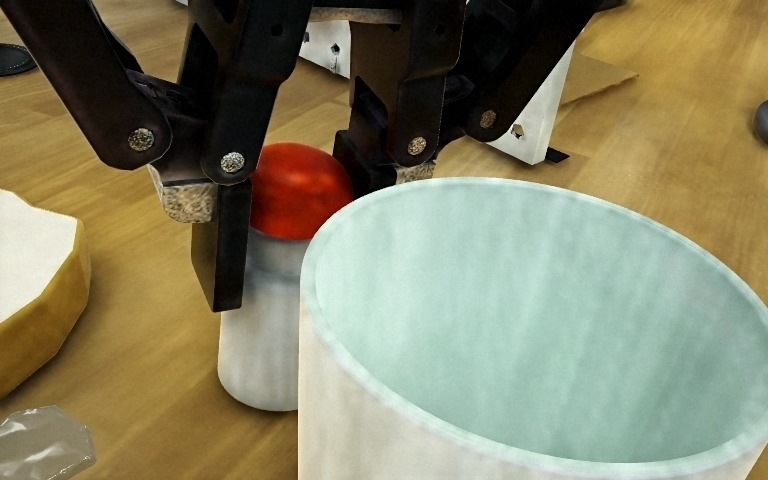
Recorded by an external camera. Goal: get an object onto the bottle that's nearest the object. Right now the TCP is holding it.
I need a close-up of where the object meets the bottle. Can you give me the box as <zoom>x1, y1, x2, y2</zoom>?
<zoom>180, 120, 360, 300</zoom>
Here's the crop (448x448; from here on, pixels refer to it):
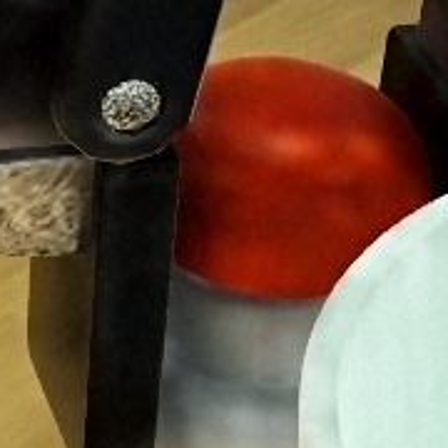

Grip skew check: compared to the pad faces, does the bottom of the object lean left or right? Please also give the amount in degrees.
0°

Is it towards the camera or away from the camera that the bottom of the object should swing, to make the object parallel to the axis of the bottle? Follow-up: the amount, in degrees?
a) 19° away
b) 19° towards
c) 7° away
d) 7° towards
d

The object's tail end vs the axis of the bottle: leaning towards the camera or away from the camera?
Towards

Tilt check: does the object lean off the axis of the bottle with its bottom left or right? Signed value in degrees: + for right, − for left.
-5

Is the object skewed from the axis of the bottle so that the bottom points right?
No

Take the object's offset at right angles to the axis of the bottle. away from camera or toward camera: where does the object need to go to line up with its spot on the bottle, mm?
away from camera, 2.3 mm
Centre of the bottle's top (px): [268, 244]
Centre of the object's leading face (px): [277, 205]
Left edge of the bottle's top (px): [157, 238]
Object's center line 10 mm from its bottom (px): [291, 121]
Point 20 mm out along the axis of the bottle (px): [279, 64]
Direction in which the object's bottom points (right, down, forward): [-0.20, 0.76, 0.61]
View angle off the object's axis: 54°

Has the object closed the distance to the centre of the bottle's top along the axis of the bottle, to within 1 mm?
No
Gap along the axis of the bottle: 0.60 cm
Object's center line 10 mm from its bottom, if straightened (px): [282, 114]
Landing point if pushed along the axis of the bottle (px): [274, 257]
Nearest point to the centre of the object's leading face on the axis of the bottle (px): [271, 193]
